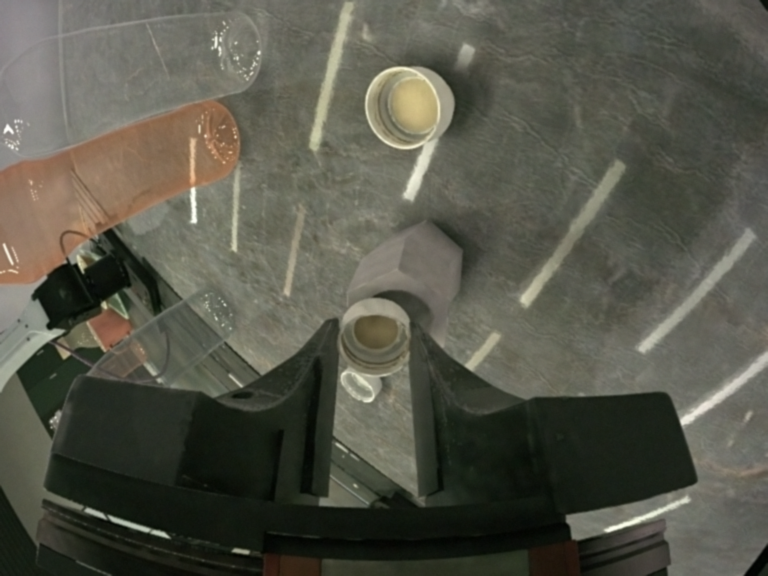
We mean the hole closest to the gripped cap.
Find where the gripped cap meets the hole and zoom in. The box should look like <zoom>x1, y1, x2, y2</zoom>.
<zoom>280, 250, 450, 420</zoom>
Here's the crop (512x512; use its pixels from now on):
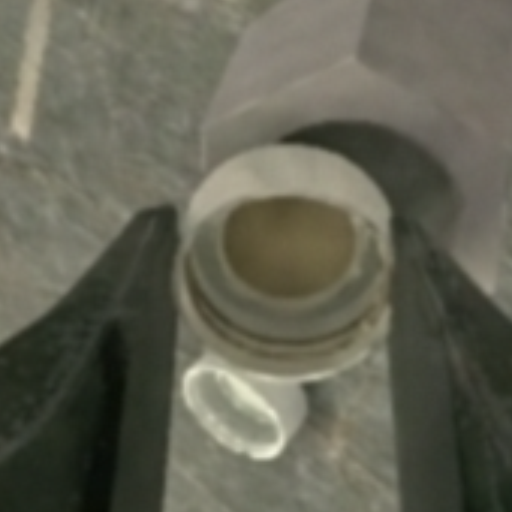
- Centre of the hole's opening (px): [353, 213]
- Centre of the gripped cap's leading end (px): [289, 236]
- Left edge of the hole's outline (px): [247, 188]
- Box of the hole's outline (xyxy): [246, 119, 461, 298]
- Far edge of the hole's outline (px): [331, 295]
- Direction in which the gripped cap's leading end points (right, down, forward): [0.00, -0.40, 0.92]
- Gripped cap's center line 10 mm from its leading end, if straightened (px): [277, 279]
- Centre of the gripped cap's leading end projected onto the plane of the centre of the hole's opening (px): [294, 218]
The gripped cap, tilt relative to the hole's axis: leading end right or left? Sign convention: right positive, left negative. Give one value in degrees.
-7
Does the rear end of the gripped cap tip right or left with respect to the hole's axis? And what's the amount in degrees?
7 degrees right
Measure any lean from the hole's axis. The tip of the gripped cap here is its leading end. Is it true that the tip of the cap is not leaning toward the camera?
Yes
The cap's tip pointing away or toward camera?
away
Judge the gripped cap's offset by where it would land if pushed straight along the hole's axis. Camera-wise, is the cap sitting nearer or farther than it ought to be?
farther
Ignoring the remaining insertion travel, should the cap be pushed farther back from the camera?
No.
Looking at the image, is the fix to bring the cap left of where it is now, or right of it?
The fix is to bring it right.
